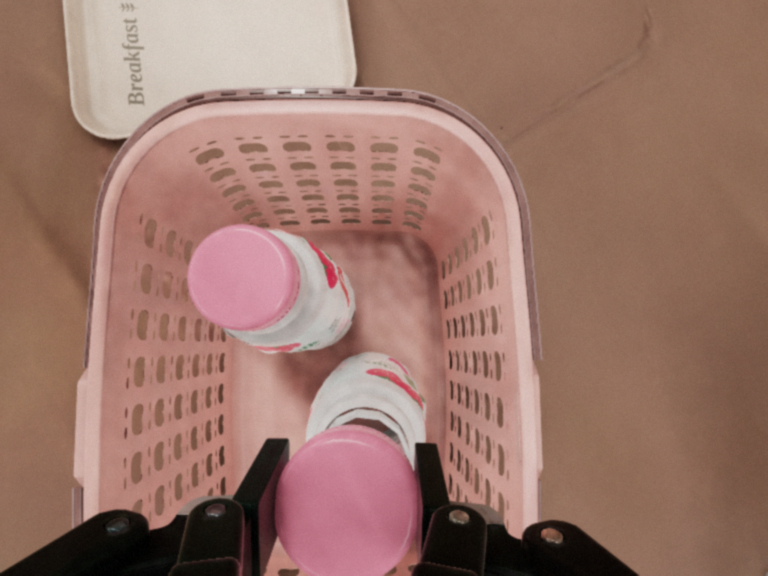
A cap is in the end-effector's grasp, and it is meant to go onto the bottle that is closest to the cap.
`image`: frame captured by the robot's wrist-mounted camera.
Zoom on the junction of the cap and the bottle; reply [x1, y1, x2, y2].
[220, 316, 480, 576]
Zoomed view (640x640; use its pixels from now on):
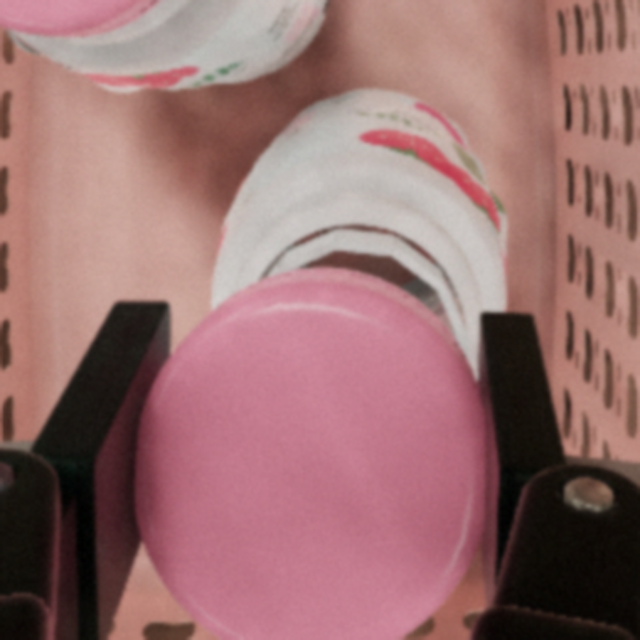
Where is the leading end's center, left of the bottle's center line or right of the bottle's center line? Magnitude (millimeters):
left, 2.7 mm
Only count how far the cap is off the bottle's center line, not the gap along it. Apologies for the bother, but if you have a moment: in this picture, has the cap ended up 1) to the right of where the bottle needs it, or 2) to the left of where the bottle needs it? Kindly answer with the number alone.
2
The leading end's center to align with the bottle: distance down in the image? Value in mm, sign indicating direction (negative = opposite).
-1.6
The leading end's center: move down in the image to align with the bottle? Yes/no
no
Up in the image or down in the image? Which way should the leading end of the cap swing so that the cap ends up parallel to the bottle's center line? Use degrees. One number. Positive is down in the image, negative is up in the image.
-4
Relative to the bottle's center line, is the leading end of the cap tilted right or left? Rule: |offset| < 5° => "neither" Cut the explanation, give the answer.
neither
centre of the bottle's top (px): [352, 360]
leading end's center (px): [320, 439]
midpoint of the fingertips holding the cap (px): [325, 378]
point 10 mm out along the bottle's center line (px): [349, 378]
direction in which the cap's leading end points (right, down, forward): [-0.01, 0.17, 0.99]
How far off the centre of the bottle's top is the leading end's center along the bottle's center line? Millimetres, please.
Can't tell exactly from nearly end-on: probably 27 to 47 mm. A side view would help.
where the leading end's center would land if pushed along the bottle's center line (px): [333, 371]
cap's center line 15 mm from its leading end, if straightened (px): [311, 481]
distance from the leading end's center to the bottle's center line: 3.1 mm
